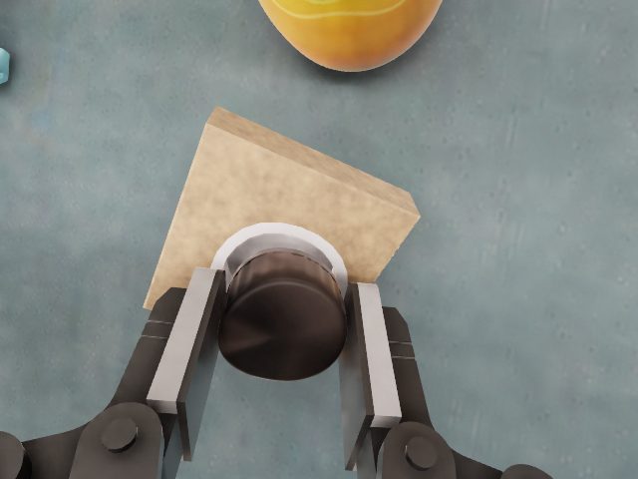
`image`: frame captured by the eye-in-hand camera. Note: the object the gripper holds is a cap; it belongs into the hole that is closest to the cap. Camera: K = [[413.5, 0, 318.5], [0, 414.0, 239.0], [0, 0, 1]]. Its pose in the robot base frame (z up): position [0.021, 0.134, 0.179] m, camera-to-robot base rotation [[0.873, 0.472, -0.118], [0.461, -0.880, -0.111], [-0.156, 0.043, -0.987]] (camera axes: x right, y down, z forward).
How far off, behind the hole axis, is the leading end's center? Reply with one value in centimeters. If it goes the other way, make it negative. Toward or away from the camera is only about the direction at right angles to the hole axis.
0.06

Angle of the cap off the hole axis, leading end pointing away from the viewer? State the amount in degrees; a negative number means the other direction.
11.2

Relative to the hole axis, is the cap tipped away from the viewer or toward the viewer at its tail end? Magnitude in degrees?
11.2° toward

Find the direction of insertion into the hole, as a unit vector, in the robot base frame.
[-0.39, 0.37, -0.84]

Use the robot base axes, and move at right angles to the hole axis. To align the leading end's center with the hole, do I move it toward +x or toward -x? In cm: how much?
0.17 cm -x

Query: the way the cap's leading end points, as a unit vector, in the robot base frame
[-0.34, 0.20, -0.92]

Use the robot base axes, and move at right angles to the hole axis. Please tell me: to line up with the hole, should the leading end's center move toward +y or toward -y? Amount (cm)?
0.01 cm -y

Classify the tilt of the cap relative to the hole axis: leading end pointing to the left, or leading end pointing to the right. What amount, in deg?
0.4° left

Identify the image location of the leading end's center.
(283, 299)

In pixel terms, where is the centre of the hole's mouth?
(277, 283)

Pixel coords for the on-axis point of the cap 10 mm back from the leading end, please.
(282, 320)

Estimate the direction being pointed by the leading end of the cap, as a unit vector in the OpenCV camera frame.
[-0.06, -0.38, 0.92]

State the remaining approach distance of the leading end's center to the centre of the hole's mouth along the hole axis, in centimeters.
0.61 cm

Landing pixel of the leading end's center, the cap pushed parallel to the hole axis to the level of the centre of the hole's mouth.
(284, 285)
